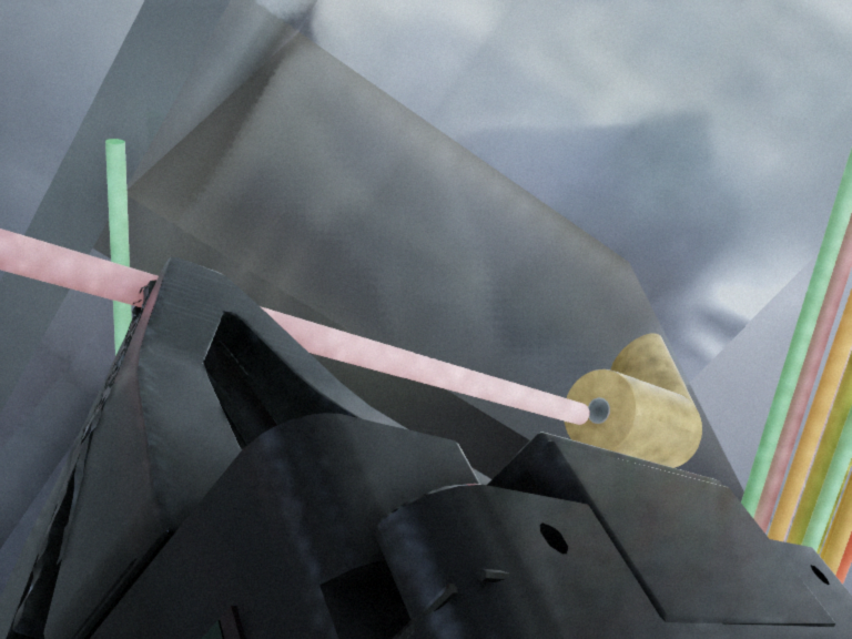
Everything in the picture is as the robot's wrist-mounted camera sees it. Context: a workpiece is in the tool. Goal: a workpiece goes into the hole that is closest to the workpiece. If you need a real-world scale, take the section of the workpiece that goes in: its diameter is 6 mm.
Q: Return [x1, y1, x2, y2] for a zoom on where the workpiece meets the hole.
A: [490, 340, 630, 480]
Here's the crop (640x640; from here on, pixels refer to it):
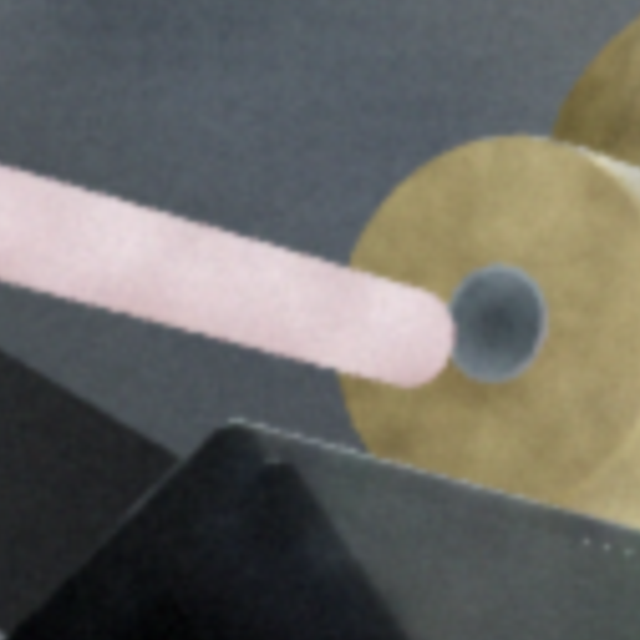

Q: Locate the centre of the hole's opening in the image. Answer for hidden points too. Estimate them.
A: (495, 323)

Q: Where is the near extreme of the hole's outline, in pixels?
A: (540, 336)

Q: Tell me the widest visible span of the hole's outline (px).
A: 107 px

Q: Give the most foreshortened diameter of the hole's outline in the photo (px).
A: 91 px

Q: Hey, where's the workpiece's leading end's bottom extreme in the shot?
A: (398, 386)

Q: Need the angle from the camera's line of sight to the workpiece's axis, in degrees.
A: 35°

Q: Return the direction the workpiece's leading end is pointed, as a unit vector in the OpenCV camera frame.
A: [0.68, 0.24, 0.69]

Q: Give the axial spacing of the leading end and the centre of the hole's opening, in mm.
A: 10.6 mm

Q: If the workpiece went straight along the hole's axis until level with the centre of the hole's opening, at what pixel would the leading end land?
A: (506, 364)

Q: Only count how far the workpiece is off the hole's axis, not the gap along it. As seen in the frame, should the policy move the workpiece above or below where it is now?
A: Above

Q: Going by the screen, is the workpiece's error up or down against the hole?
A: The error is down on the screen.

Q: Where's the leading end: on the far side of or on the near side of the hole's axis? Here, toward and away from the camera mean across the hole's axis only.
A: Near side

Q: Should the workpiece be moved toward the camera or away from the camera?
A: away from the camera

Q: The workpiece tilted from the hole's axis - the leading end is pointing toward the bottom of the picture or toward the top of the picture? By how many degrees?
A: 0°

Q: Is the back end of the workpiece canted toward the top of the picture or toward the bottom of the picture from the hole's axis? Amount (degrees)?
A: 0°

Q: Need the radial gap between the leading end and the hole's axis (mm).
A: 2.8 mm
